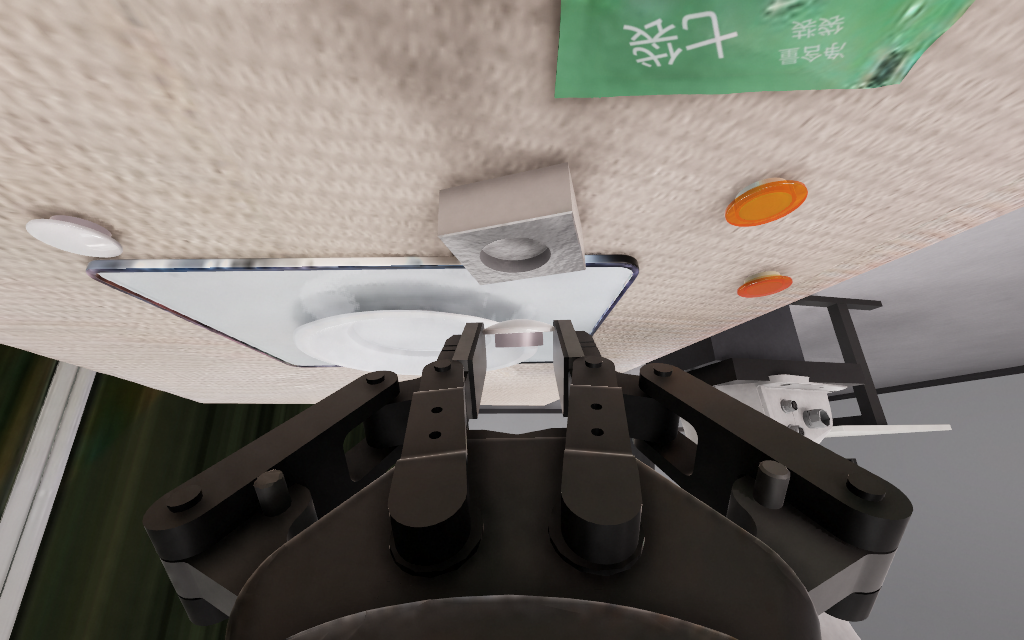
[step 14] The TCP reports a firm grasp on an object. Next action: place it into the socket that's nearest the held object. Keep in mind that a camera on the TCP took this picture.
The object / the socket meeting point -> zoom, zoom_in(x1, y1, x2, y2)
zoom_in(450, 210, 620, 380)
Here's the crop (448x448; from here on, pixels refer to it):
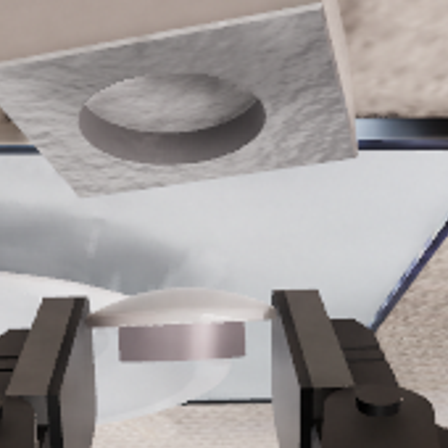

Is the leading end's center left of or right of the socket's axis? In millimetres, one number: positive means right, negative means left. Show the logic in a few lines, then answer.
Leading end at (179, 288), socket at (171, 122)
Gap along the axis ≈ 28.7 mm
Pushed straight in, it lands at (174, 120)
Its miss has a component of 2.1 px right
Scale that way ≈ 6.18 px/mm
Offset = 2.1 / 6.18 = 0.3 mm
Answer: 0.3

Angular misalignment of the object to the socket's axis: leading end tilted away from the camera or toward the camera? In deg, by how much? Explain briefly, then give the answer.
If it were straight, the object would be seen about 70° from end-on
It's seen about 88° from end-on
Its tail end leans 88 - 70 = 18° away from the camera, so its leading end points toward the camera
Answer: 18° toward
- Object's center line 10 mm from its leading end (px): (182, 353)
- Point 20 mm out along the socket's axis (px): (175, 236)
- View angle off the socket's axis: 61°
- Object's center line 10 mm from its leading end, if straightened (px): (181, 351)
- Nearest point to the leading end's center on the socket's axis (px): (177, 289)
